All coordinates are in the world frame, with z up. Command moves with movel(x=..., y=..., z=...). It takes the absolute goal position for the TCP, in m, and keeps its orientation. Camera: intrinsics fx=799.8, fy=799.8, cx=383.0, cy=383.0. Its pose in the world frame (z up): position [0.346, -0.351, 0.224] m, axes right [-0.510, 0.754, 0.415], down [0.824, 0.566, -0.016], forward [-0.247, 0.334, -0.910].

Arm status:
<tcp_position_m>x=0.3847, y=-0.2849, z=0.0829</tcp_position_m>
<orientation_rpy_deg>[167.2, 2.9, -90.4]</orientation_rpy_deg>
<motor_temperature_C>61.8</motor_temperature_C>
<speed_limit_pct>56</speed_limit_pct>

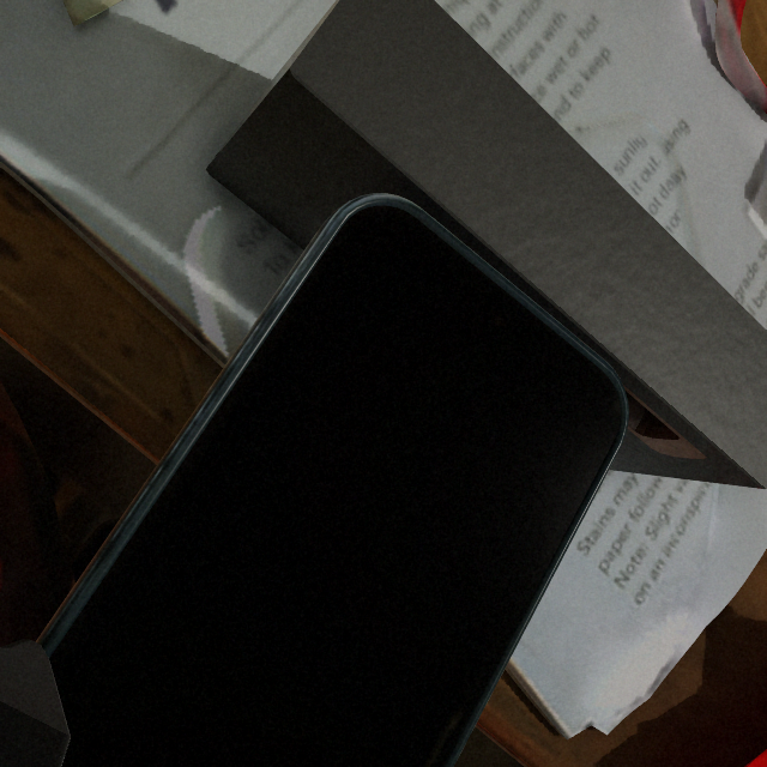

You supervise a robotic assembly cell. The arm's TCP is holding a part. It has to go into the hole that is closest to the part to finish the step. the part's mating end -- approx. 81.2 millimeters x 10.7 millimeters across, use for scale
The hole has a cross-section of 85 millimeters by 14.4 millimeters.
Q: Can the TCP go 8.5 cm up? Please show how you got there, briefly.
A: Now at x=0.3847, y=-0.2849, z=0.0829
Move by x=0.0000, y=0.0000, z=0.0850
x: 0.3847 + 0.0000 = 0.3847
y: -0.2849 + 0.0000 = -0.2849
z: 0.0829 + 0.0850 = 0.1679
Answer: movel(x=0.3847, y=-0.2849, z=0.1679)
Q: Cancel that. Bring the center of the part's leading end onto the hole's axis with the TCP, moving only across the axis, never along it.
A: movel(x=0.3847, y=-0.2619, z=0.0693)
